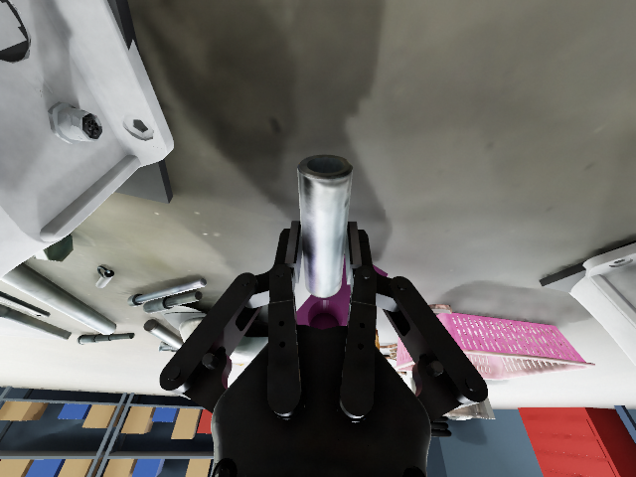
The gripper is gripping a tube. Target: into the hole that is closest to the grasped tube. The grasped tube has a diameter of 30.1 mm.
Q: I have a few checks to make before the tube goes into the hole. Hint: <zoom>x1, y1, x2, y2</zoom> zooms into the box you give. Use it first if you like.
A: <zoom>220, 150, 440, 370</zoom>
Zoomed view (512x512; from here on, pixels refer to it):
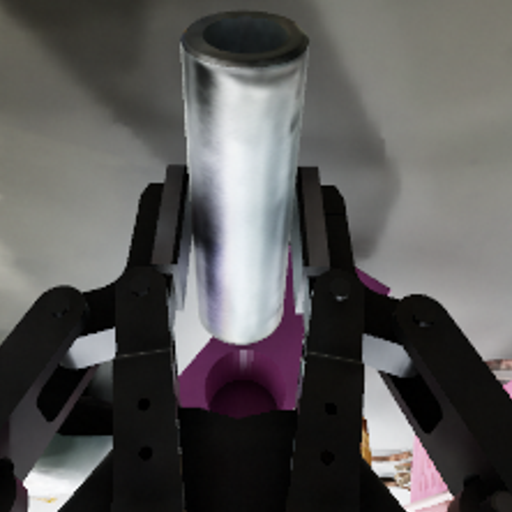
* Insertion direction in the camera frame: [0.00, 0.60, 0.80]
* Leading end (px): (239, 309)
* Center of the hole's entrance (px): (245, 389)

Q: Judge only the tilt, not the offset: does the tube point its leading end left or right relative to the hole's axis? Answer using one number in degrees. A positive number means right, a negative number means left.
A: +1

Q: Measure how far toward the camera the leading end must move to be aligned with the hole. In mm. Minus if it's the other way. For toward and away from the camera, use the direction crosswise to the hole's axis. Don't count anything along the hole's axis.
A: +13.6

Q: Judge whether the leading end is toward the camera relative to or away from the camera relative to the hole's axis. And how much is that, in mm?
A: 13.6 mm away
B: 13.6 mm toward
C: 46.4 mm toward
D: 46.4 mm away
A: A
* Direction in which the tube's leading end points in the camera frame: [0.00, 0.75, 0.66]
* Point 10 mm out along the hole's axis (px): (245, 380)
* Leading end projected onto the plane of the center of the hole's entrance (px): (238, 355)

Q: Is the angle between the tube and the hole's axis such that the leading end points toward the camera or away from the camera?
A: Toward

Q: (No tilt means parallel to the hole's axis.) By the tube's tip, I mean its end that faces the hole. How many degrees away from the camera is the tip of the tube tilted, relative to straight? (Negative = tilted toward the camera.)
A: -12°
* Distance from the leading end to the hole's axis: 14.1 mm
